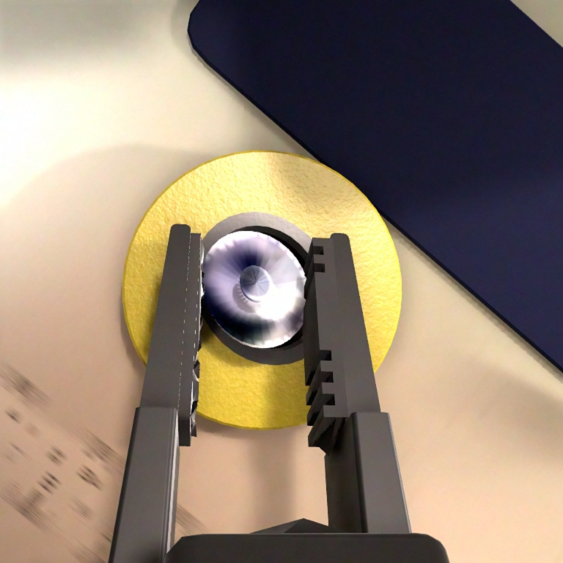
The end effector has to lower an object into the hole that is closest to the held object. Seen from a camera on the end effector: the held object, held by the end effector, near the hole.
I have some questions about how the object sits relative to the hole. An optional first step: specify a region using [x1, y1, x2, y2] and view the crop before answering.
[130, 170, 400, 440]
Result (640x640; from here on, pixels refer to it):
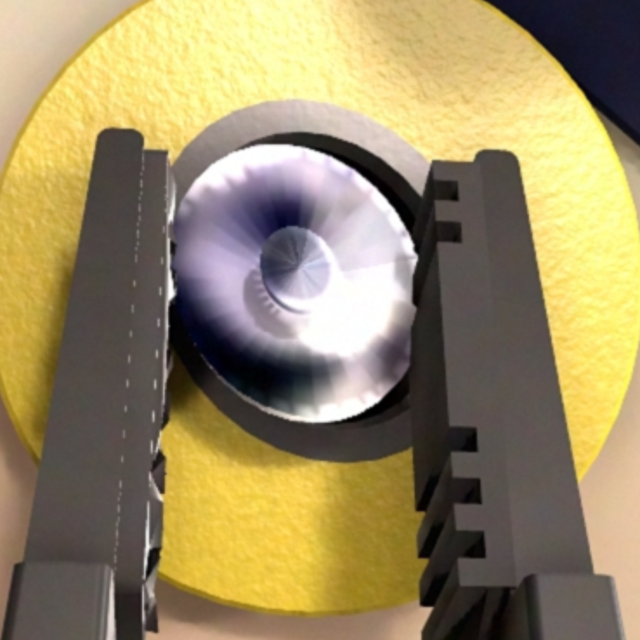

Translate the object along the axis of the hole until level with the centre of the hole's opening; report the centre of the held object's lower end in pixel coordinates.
(292, 296)

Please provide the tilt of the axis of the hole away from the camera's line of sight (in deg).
5°

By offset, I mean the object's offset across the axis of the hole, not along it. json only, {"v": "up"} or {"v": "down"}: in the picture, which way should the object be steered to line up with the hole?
{"v": "up"}

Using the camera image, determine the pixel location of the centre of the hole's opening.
(321, 280)

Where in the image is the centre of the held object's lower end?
(296, 293)

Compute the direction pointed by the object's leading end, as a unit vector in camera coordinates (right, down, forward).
[-0.10, 0.08, 0.99]

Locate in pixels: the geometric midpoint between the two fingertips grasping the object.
(302, 202)

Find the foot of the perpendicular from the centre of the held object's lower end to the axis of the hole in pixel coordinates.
(326, 276)

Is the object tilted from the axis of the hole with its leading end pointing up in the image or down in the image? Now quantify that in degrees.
Down, 1°

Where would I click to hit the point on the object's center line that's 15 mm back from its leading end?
(307, 283)
